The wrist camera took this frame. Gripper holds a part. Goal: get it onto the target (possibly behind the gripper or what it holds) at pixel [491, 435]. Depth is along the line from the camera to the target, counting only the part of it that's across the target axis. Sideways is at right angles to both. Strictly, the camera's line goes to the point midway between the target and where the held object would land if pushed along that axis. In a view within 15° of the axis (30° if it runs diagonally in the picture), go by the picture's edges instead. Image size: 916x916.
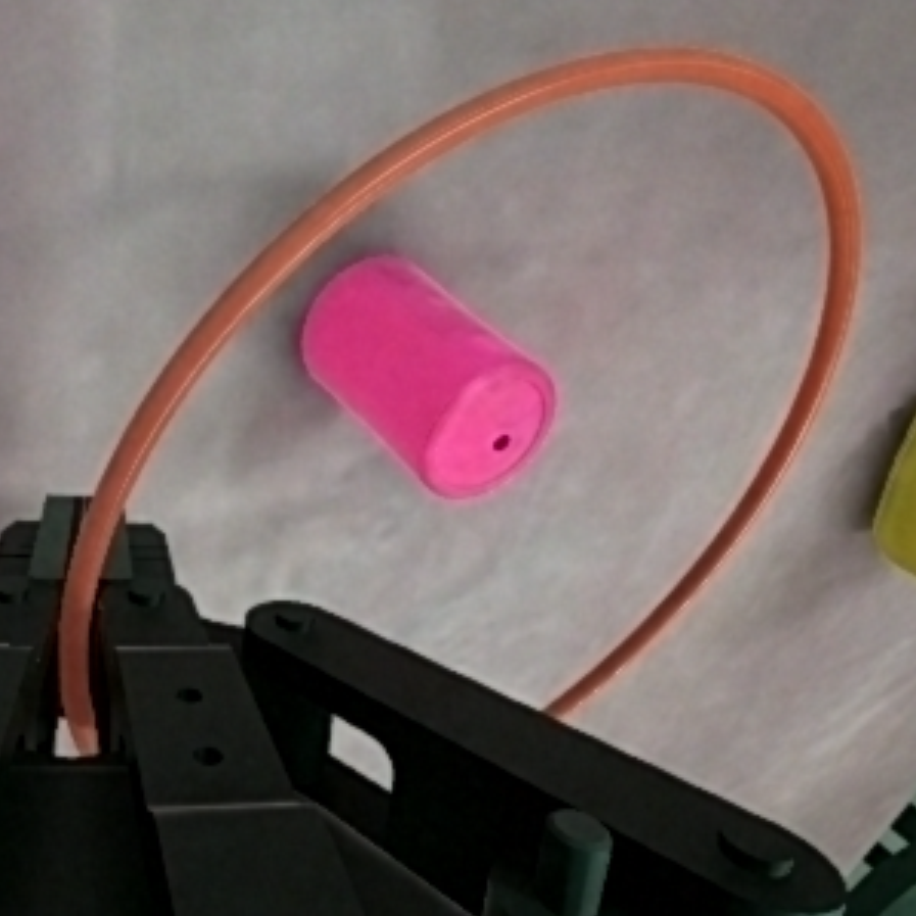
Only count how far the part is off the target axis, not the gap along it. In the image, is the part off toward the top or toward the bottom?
Bottom

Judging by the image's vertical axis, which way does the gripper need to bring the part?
Up

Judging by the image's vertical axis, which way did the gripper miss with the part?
Down

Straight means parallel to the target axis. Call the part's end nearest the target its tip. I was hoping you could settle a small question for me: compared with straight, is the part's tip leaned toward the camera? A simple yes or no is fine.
Yes

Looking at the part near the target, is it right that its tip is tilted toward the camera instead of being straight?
Yes

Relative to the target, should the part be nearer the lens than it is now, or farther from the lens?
Farther
